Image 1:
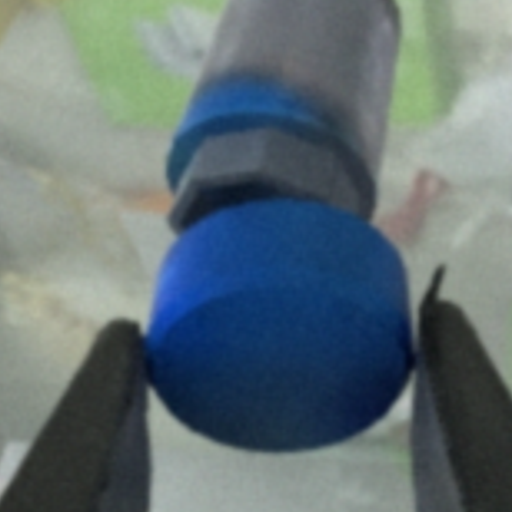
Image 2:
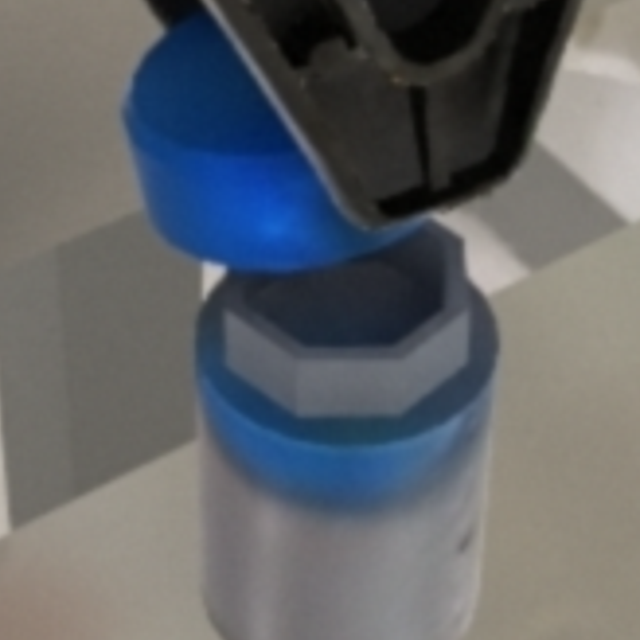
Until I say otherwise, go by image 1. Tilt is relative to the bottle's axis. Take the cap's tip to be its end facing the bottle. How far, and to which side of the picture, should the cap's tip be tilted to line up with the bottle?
8° to the right

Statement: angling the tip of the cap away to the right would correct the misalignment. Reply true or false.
true

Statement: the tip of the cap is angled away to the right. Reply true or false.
false

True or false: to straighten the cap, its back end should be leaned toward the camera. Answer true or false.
false

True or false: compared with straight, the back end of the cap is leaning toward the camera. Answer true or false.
true

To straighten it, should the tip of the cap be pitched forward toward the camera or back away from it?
The tip should be pitched forward toward the camera.

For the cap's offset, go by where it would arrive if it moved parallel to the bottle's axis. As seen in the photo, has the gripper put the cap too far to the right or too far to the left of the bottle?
It has put it too far to the right.

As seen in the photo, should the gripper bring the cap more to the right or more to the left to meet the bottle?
It should bring it more to the left.

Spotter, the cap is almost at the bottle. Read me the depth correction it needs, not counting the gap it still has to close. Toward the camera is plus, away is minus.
-2.5 mm

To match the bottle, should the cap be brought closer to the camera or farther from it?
Farther

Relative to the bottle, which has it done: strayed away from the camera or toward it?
toward
